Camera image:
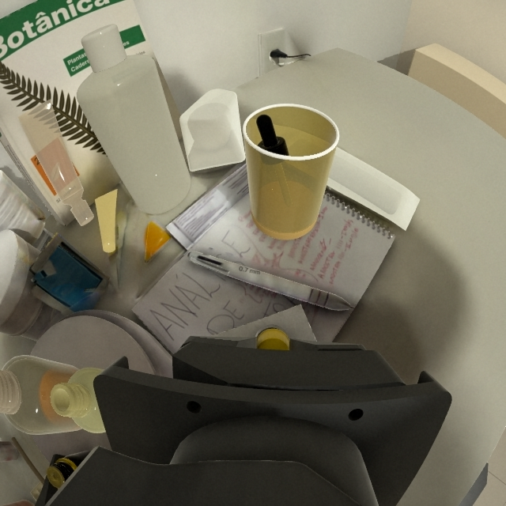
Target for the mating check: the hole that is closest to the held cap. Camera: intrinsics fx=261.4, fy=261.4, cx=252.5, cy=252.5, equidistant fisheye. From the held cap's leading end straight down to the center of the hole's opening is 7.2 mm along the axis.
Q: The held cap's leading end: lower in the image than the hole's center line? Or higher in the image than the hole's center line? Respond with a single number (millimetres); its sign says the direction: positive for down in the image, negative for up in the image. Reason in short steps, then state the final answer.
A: Leading end at [272, 344], hole at [271, 340]
Gap along the axis ≈ 7.2 mm
Pushed straight in, it lands at [272, 346]
Its miss has a component of 5.2 px down in the image
Scale that way ≈ 1.44 px/mm
Offset = 5.2 / 1.44 = 3.6 mm
Answer: 3.6
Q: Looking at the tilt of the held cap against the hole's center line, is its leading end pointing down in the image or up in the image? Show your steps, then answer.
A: Leading end at [272, 344]
10 mm back along its center line: [272, 349]
If it were straight, that would be at [273, 342]
The difference has a component of 6.6 px down in the image
At about 1.59 px/mm, that's 6.6 / 1.59 = 4.2 mm
Its top leans asin(4.2 / 10) = 25° that way, so its leading end points up in the image
Answer: up
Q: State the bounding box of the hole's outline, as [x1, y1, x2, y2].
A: [254, 324, 288, 357]
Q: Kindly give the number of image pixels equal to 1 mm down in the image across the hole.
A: 1.4
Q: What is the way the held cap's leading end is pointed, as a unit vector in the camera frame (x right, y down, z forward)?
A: [0.07, 0.05, 1.00]
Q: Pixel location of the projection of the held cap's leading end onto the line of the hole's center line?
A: [272, 339]
